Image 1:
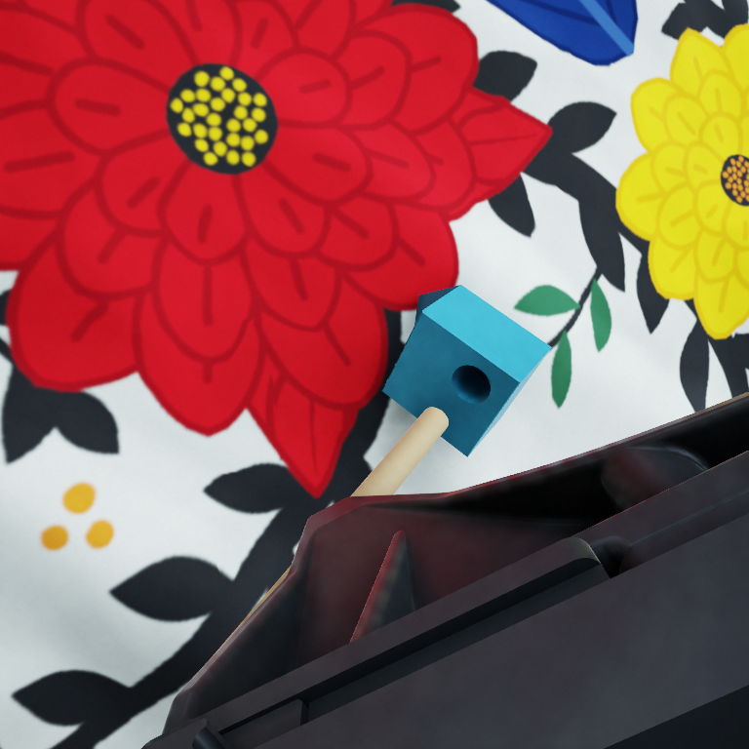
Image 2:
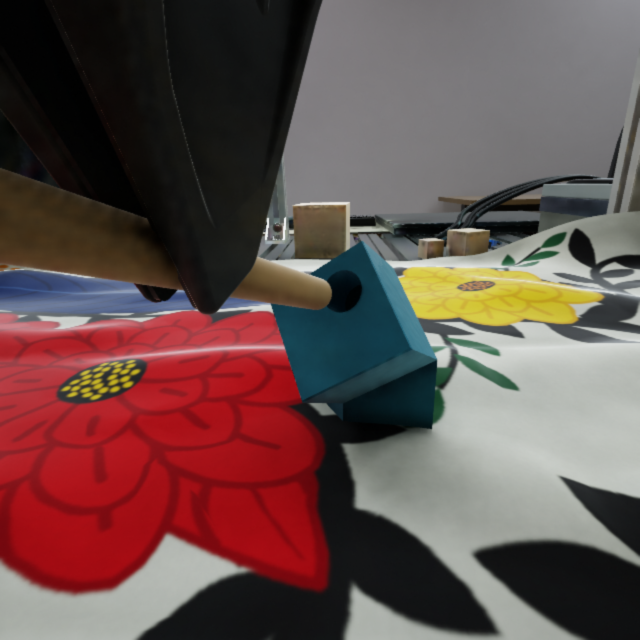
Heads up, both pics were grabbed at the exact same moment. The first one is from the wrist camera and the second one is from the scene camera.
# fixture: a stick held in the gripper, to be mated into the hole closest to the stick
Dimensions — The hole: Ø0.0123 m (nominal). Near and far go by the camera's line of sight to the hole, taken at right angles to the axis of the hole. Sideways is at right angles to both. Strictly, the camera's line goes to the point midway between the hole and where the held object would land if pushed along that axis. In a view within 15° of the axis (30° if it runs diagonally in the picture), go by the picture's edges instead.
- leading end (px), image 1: (437, 417)
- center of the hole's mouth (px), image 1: (470, 384)
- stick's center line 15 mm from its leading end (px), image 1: (409, 451)
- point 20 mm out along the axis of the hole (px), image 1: (438, 415)
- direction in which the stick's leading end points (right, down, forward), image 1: [0.56, -0.56, 0.61]
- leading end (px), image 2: (318, 294)
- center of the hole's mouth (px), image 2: (341, 291)
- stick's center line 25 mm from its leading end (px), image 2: (266, 281)
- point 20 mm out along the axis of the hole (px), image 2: (304, 270)
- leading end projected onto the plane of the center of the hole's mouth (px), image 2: (345, 307)
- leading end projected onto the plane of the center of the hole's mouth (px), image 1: (461, 394)

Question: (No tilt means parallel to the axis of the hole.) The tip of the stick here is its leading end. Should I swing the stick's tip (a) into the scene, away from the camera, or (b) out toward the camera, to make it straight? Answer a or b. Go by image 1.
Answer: a

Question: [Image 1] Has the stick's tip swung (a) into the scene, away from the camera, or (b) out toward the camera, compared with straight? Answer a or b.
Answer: b

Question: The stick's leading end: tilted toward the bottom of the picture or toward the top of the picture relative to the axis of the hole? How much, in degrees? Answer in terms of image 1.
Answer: up, 5°

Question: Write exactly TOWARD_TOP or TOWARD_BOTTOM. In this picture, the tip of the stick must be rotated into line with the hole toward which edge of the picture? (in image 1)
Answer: TOWARD_BOTTOM

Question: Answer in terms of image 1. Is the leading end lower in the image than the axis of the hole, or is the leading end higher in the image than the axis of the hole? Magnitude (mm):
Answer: lower, 0.1 mm

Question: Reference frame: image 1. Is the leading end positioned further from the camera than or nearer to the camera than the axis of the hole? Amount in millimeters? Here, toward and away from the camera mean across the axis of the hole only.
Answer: further, 5.0 mm

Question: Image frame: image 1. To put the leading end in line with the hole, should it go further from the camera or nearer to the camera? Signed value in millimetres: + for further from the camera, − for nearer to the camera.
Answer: -5.0
